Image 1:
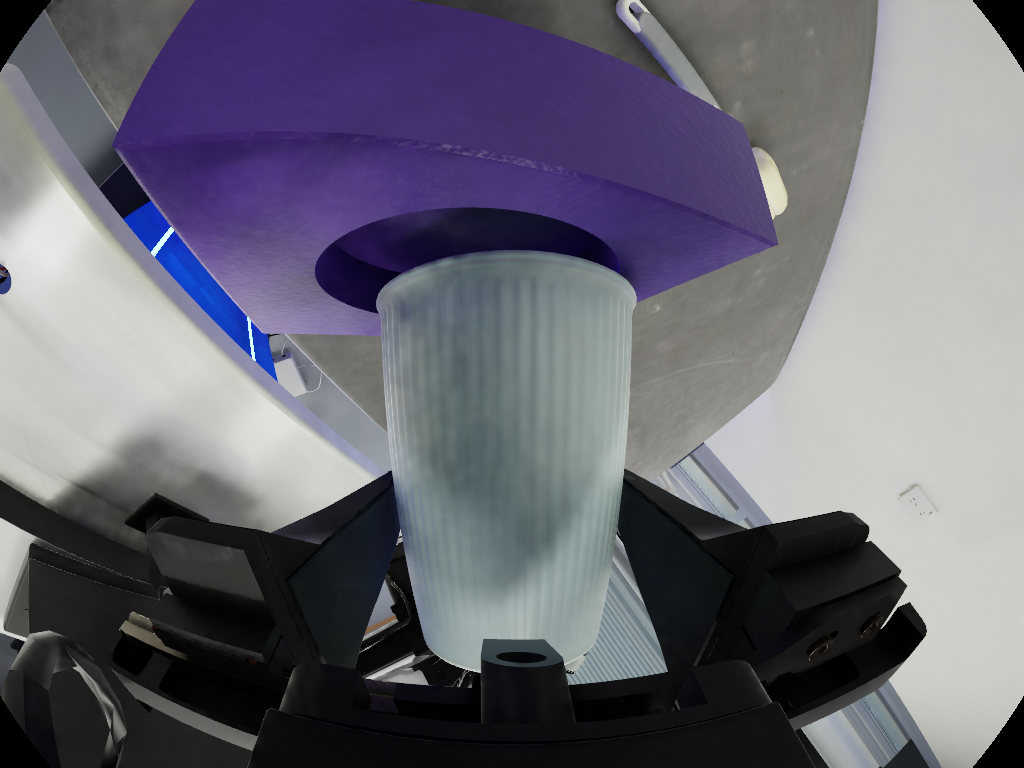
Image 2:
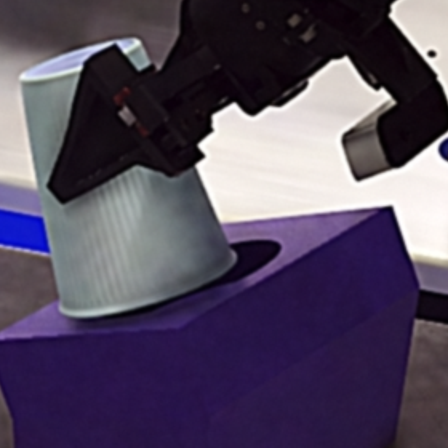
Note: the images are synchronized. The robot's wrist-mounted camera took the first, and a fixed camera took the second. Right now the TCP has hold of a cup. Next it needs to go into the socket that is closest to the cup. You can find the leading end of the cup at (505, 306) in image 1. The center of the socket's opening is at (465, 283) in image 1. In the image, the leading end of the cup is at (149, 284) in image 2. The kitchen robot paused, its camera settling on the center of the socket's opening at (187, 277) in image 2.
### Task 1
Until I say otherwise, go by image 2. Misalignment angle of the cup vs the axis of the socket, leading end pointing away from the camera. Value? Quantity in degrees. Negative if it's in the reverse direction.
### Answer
1
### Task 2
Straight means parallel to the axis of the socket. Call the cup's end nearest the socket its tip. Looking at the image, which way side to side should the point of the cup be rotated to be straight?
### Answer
Right
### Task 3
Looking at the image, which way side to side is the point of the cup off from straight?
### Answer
Left
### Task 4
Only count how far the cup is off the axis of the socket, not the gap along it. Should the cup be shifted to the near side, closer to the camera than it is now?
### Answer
No
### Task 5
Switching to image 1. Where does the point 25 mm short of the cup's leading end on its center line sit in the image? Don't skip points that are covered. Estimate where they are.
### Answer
(505, 383)
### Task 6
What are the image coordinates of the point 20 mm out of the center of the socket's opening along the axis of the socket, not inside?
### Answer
(466, 350)
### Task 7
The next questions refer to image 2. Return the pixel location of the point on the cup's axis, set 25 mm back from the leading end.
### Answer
(133, 232)
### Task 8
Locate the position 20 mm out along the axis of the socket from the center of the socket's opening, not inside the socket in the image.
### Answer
(172, 236)
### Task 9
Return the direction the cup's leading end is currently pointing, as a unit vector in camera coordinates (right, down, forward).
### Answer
[0.29, 0.92, 0.27]
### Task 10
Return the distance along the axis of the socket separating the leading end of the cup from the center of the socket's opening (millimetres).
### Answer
3.7
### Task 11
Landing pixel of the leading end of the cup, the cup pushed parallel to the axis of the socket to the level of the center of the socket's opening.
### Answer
(152, 292)
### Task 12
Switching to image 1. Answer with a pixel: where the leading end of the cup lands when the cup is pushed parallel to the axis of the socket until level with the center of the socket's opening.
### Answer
(504, 296)
